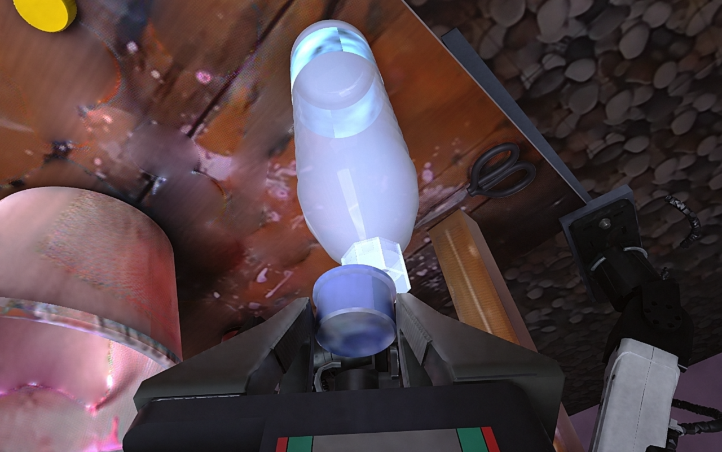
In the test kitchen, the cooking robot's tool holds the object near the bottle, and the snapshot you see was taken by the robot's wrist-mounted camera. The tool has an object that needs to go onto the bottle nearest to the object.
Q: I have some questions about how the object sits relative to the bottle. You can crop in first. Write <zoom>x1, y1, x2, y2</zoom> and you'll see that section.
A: <zoom>220, 200, 440, 420</zoom>
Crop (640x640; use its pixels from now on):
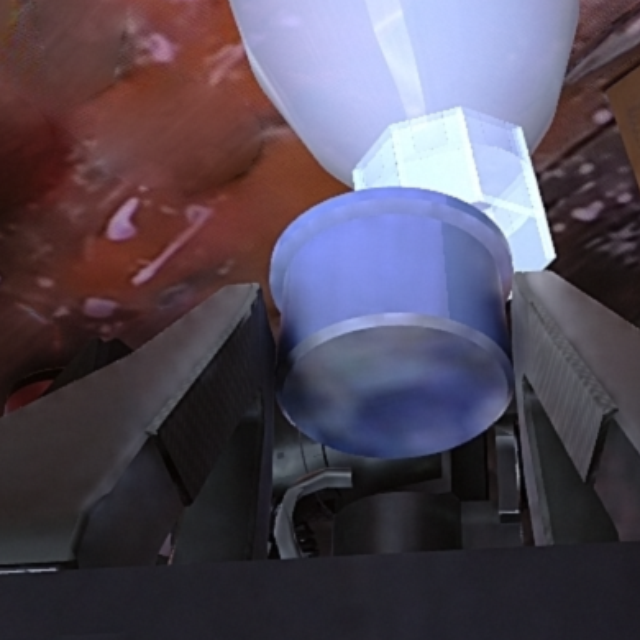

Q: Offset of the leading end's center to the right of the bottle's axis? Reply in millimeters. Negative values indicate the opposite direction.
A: -10

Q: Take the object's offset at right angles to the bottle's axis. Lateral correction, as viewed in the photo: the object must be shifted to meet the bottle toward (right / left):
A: Right

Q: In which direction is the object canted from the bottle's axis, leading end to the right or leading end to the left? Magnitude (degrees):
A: 5° right

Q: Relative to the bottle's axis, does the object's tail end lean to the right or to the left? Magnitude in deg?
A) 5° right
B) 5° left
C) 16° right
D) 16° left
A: B

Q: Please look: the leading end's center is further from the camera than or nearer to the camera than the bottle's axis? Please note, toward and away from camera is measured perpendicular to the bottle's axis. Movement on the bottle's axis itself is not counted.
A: nearer

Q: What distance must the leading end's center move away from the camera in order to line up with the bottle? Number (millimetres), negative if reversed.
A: 4

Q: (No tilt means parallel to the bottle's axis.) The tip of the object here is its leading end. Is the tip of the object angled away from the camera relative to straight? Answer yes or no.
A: yes

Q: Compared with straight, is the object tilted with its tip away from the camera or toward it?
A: It's tilted with its tip away from the camera.

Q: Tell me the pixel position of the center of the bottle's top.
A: [461, 258]

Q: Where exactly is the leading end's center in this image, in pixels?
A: [391, 271]

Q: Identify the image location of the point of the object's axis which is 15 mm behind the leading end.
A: [394, 362]

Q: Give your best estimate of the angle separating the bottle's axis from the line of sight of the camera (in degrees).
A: 54

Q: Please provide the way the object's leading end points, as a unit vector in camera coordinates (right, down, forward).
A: [-0.03, -0.65, 0.76]

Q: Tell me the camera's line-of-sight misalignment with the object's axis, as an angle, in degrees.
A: 50

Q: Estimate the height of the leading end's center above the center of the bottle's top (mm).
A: 3

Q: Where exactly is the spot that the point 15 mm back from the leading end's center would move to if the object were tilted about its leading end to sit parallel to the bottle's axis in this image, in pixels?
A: [406, 366]
